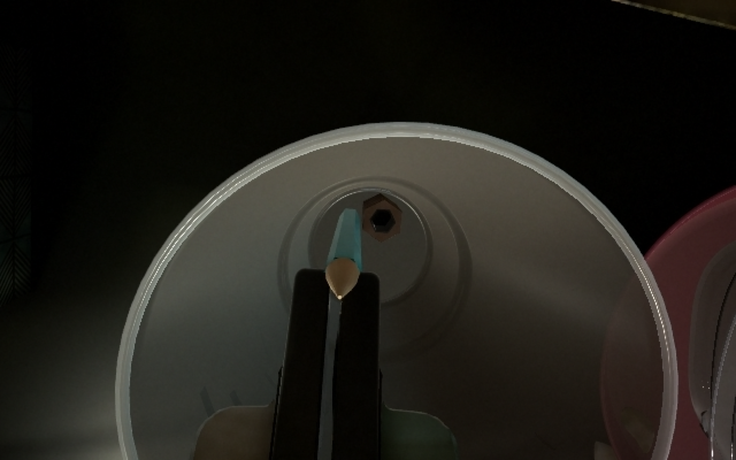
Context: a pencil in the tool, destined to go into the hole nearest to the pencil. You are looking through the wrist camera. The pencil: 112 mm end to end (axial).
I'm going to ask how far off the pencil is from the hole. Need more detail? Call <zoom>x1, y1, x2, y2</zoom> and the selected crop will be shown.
<zoom>270, 130, 420, 280</zoom>
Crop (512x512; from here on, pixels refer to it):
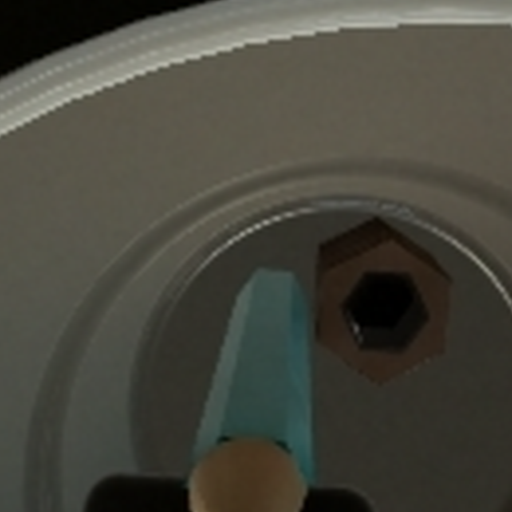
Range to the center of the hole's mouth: 23.4 cm
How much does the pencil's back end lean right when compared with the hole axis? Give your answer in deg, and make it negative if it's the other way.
0
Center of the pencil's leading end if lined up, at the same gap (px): x=401, y=349
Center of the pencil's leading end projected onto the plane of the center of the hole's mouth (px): x=273, y=269
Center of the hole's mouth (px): x=385, y=312
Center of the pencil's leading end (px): x=272, y=300
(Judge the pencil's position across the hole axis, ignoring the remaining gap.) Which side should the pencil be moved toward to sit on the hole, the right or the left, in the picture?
right
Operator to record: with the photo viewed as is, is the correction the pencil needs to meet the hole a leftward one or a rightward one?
Rightward
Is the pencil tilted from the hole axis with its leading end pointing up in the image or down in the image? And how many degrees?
Up, 1°
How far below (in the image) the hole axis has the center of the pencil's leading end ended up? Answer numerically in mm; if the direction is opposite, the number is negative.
-5.2
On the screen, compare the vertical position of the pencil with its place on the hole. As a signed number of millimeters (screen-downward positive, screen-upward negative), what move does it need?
+5.2 mm
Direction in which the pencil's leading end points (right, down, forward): [-0.03, -0.16, 0.99]
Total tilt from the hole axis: 1°
